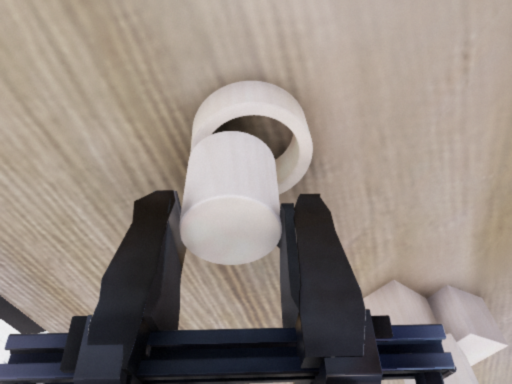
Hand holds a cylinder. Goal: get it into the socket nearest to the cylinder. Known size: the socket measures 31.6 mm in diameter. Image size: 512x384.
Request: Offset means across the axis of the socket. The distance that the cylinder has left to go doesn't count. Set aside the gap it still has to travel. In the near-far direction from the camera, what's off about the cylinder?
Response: It's too far from the camera.

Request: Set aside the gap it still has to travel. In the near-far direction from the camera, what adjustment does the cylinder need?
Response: Move it nearer the camera.

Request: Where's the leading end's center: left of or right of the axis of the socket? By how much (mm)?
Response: Left, 6.9 mm

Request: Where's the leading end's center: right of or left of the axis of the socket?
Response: Left

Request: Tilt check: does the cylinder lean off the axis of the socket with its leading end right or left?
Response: Right

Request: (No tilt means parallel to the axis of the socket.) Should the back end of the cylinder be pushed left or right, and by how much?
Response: Right, 2°

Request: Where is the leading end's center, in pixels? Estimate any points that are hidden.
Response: [232, 167]

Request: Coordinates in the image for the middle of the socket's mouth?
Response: [252, 157]

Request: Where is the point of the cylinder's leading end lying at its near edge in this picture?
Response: [228, 130]

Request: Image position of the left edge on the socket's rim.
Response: [204, 160]

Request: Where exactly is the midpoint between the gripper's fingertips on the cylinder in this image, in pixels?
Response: [231, 207]

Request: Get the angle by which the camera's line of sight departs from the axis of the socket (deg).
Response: 37 degrees

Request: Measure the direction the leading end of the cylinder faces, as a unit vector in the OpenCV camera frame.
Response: [-0.03, -0.67, 0.74]

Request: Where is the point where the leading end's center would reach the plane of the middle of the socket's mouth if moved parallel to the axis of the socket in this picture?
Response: [231, 163]

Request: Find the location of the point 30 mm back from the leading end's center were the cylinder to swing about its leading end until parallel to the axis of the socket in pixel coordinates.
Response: [234, 233]

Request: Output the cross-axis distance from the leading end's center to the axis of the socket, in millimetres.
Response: 7.2 mm
